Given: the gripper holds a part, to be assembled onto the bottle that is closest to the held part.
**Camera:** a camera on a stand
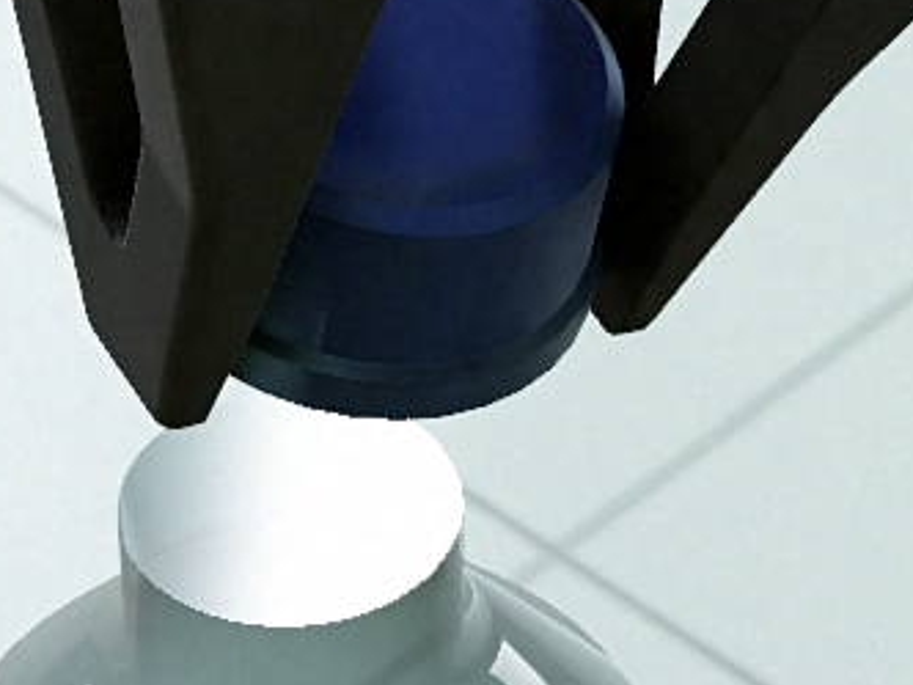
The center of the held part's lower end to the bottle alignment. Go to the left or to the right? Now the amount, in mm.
6.0 mm left
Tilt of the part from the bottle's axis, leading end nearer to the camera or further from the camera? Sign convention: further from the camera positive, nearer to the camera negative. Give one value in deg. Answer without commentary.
4.1
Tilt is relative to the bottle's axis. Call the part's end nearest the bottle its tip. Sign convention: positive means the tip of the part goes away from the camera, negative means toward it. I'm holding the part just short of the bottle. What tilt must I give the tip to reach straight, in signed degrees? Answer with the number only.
-4.1
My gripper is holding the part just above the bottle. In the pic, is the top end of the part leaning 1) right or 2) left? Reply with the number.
1
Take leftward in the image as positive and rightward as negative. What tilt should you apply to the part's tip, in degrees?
-9.9°
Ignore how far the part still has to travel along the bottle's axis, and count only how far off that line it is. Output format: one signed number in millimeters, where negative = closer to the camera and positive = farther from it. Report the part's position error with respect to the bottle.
10.5
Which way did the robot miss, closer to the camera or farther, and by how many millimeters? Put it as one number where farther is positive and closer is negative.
+10.5 mm
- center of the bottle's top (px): (290,506)
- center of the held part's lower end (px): (361,247)
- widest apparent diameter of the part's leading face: 472 px
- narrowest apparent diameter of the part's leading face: 331 px
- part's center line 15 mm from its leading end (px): (393,106)
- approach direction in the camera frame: [-0.03, 0.73, 0.68]
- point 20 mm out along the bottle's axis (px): (283,309)
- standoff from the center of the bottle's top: 16.6 mm
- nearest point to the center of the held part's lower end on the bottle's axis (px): (284,343)
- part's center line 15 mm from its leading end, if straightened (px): (357,95)
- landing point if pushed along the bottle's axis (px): (366,409)
